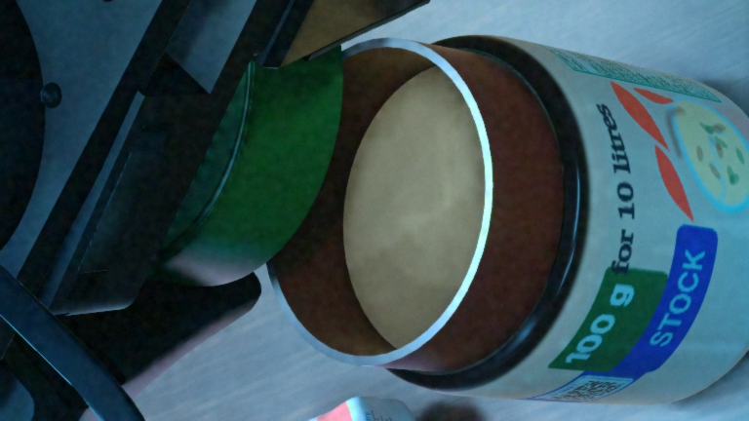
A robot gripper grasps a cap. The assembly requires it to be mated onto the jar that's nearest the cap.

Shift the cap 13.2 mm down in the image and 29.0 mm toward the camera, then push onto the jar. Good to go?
Yes. It's already straight, so go ahead.
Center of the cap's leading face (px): (217, 103)
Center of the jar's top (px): (371, 200)
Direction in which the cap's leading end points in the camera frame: [0.72, 0.10, 0.69]
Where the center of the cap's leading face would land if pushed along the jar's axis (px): (276, 112)
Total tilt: 0°
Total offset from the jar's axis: 31.9 mm
